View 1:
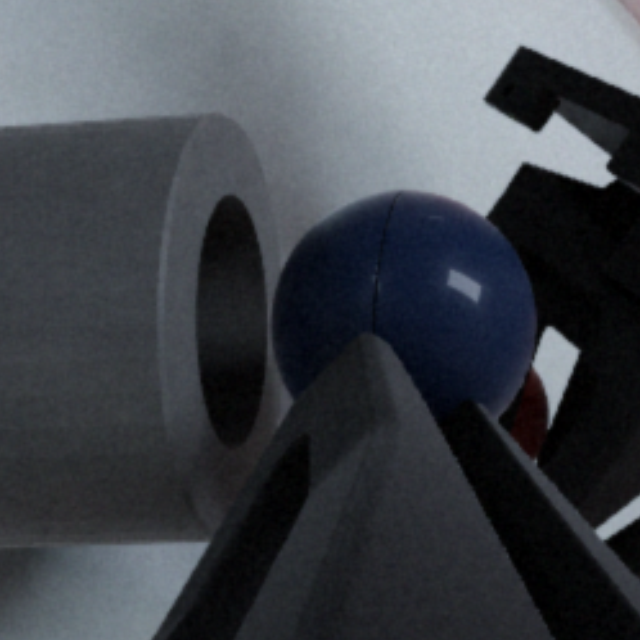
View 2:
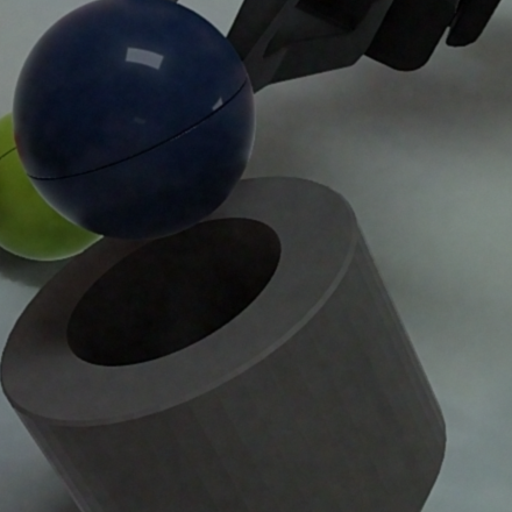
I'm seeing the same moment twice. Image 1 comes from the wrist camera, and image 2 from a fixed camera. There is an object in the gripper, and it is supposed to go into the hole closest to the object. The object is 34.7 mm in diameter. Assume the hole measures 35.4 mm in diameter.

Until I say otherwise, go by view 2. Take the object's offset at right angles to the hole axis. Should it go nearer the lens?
Yes

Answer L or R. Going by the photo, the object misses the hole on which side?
R

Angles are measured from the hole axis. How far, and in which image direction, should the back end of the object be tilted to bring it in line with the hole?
3° to the left

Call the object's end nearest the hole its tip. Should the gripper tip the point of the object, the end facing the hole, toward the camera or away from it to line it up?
Away from it

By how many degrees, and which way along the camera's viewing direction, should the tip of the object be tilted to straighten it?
6° away from the camera
